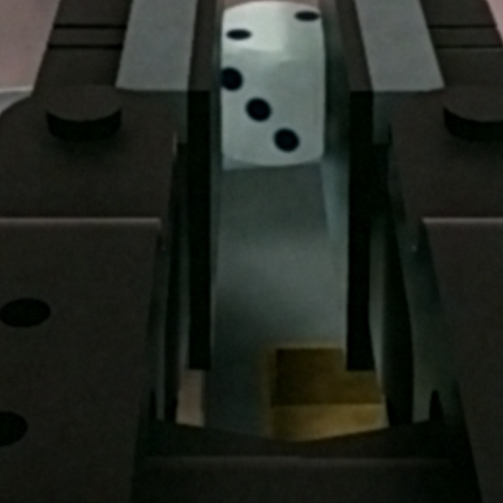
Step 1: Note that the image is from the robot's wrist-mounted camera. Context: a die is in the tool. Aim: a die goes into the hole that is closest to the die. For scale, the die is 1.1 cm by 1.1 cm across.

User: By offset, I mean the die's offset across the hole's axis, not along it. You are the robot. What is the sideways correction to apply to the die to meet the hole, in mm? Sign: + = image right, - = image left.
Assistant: +8.4 mm

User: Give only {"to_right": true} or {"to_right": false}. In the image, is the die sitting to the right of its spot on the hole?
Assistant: {"to_right": false}

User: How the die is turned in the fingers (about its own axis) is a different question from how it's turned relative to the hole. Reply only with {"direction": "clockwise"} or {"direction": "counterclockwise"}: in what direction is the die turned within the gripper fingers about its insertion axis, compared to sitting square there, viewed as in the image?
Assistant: {"direction": "clockwise"}

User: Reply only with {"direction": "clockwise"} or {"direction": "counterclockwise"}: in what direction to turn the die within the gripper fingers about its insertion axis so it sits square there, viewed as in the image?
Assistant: {"direction": "counterclockwise"}

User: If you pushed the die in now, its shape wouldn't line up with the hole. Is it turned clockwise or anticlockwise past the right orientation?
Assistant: It's turned clockwise past it.

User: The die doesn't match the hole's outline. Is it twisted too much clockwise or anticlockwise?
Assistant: clockwise

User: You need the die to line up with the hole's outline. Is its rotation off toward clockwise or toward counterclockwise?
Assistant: It's off toward clockwise.
